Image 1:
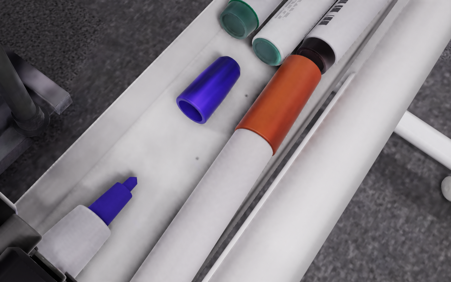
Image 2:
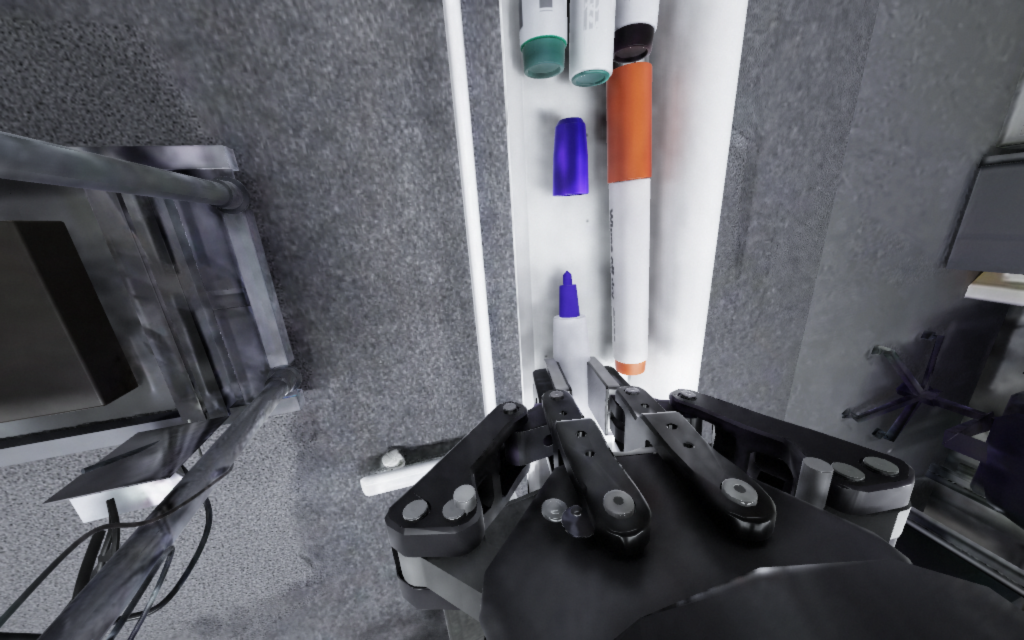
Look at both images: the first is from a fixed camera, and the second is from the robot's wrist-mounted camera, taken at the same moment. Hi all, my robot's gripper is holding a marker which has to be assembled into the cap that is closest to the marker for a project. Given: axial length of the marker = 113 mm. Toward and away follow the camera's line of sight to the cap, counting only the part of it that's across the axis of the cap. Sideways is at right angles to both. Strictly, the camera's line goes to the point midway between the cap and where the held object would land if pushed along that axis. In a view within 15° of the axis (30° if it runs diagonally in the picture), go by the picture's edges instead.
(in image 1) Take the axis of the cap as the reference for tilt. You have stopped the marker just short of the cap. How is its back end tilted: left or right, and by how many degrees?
Left, 3°
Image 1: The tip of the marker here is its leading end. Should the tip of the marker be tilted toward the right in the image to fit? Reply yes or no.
no
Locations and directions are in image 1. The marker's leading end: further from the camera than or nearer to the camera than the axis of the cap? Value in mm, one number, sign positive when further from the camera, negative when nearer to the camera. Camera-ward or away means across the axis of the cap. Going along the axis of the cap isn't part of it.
4.3
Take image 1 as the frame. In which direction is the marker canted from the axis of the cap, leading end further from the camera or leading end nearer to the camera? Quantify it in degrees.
Further, 8°
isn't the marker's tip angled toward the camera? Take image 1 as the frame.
no
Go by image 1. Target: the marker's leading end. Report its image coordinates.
(136, 176)
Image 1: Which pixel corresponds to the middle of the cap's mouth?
(190, 111)
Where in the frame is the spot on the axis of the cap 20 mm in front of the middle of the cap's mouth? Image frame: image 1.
(158, 147)
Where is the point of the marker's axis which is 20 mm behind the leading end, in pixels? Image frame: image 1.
(99, 215)
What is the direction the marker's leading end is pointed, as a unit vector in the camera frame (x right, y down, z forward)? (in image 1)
[0.58, -0.65, 0.50]
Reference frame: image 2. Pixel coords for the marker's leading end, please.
(566, 270)
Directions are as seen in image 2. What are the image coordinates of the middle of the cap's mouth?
(570, 195)
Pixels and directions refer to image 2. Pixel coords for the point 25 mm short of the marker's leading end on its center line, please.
(569, 322)
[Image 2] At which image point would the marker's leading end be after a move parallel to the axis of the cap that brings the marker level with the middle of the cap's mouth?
(566, 195)
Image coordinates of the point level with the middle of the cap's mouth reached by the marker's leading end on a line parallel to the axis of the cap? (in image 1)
(190, 115)
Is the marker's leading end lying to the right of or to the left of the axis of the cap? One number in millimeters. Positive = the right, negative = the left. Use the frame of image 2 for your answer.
-1.8
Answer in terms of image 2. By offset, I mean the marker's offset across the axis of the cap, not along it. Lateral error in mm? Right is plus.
-1.8 mm
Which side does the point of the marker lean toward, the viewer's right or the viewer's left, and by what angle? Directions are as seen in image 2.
The viewer's left, 3°
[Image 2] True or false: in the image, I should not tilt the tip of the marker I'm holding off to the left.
True
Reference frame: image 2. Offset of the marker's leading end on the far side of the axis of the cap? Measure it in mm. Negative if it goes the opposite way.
4.0
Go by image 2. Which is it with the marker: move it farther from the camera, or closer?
Move it closer to the camera, 4.0 mm.
